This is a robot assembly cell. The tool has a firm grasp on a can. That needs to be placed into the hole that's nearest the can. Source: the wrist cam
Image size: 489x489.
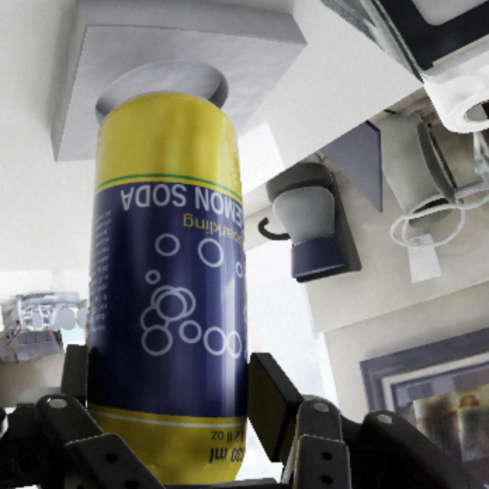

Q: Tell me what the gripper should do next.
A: Swing the can's rear end 12.3° right and 5.1° away from the camera, pivoting on its leading end. Shift the can 9.8 mm away from the camera. Then slide it straight in.
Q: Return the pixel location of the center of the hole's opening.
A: (162,103)
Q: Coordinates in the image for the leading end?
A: (167,126)
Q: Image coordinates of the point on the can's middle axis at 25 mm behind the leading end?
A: (167,175)
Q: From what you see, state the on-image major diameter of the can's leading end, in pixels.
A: 120
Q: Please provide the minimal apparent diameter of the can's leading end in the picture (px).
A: 69
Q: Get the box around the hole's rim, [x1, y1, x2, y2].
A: [94, 59, 228, 140]
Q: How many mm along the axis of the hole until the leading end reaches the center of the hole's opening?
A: 18.8 mm
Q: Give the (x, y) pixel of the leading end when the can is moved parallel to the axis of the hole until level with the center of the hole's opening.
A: (157,92)
